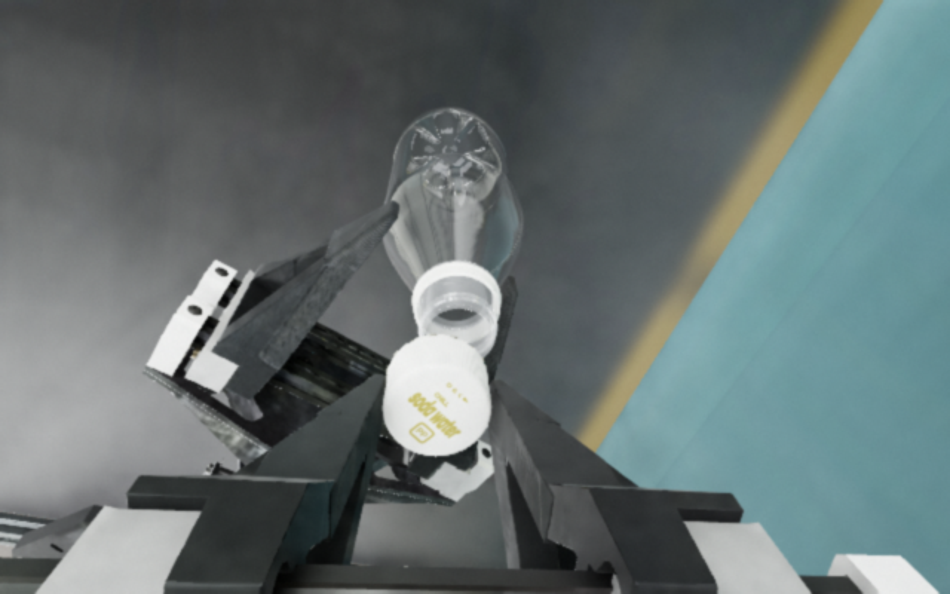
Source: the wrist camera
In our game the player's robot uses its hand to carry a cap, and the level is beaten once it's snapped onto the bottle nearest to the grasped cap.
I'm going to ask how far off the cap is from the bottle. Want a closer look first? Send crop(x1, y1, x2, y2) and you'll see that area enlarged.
crop(350, 290, 560, 500)
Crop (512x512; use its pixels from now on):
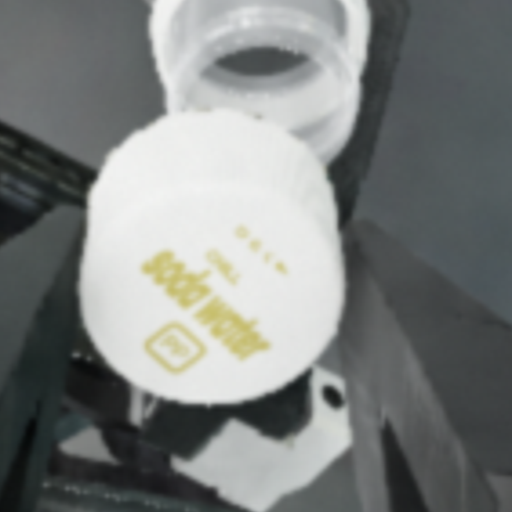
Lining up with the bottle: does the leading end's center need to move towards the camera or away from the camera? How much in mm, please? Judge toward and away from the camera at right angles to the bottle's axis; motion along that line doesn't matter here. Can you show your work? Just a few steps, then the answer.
Leading end at (212, 216), bottle at (264, 114)
Gap along the axis ≈ 16.8 mm
Pushed straight on, it lands at (213, 135)
Its miss has a component of 19.5 px away from the camera
Scale that way ≈ 6.01 px/mm
Offset = 19.5 / 6.01 = 3.2 mm
Final answer: towards, 3.2 mm
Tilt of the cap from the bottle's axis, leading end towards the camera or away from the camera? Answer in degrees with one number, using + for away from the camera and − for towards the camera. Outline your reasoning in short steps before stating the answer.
Leading end at (212, 216)
10 mm back along its center line: (213, 261)
If it were straight, that would be at (212, 272)
The difference has a component of 10.4 px towards the camera
At about 6.4 px/mm, that's 10.4 / 6.4 = 1.6 mm
Its tail end leans asin(1.6 / 10) = 9° that way, so its leading end points away from the camera
Final answer: 9
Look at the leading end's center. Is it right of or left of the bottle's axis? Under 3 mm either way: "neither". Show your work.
Leading end at (212, 216), bottle at (264, 114)
Gap along the axis ≈ 16.8 mm
Pushed straight on, it lands at (213, 135)
Its miss has a component of 51.7 px left
Scale that way ≈ 7.5 px/mm
Offset = 51.7 / 7.5 = 6.9 mm
Final answer: left
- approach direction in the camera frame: [-0.05, -0.53, 0.85]
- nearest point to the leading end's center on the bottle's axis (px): (268, 194)
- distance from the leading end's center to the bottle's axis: 7.6 mm
